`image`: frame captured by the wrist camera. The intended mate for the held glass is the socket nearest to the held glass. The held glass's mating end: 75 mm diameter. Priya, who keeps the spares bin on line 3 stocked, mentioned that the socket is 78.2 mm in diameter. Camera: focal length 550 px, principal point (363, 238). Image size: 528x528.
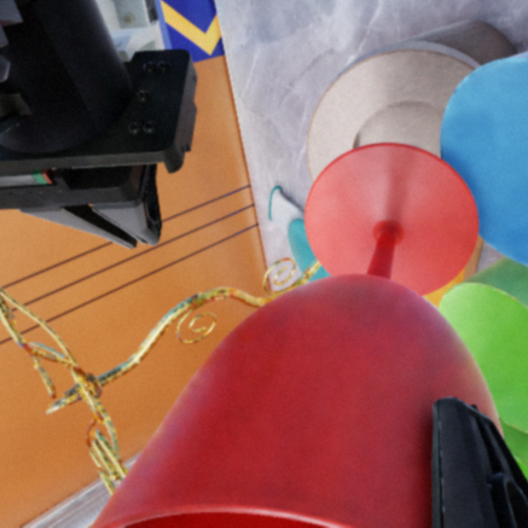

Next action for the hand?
Move the held glass 5 mm right and 21 mm away from the camera. Then slide it straight in.

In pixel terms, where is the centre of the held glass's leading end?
(390, 225)

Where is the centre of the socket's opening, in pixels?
(410, 159)

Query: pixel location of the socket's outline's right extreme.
(468, 168)

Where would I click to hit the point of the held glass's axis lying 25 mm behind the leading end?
(383, 254)

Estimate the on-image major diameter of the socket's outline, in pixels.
118

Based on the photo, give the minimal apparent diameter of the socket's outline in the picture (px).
110

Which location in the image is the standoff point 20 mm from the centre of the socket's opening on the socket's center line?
(408, 170)

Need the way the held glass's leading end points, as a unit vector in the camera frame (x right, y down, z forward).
[0.14, -0.47, 0.87]

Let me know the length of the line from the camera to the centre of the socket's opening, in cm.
37.1 cm

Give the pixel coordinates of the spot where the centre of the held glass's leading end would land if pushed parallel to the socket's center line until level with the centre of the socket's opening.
(407, 127)
